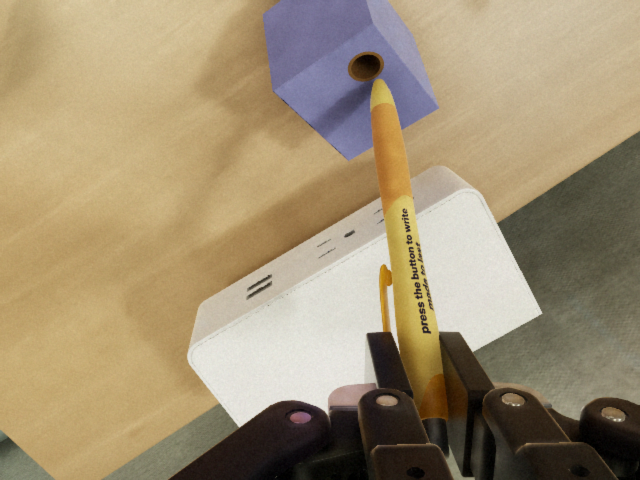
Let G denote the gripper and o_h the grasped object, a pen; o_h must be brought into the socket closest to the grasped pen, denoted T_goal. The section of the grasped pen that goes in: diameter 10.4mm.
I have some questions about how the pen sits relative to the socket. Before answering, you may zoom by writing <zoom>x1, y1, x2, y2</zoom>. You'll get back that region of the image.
<zoom>310, 30, 450, 170</zoom>
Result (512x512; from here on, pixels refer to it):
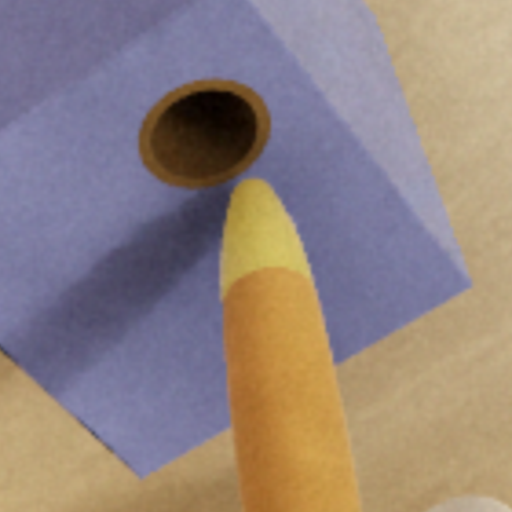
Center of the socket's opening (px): [204, 134]
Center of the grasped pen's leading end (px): [251, 192]
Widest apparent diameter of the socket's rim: 110 px
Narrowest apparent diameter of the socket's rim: 85 px
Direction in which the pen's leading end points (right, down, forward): [-0.05, -0.82, 0.57]
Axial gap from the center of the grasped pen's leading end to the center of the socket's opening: 3.1 mm
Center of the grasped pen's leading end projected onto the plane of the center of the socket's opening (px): [246, 172]
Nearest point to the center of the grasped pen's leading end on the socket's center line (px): [209, 154]
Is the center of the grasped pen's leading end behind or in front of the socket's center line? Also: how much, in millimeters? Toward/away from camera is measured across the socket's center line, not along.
6.4 mm behind
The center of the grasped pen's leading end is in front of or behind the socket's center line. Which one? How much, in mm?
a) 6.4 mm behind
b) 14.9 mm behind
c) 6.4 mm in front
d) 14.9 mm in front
a
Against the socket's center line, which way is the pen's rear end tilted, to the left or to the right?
Left
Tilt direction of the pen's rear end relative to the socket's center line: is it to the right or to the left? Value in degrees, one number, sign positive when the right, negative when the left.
-5
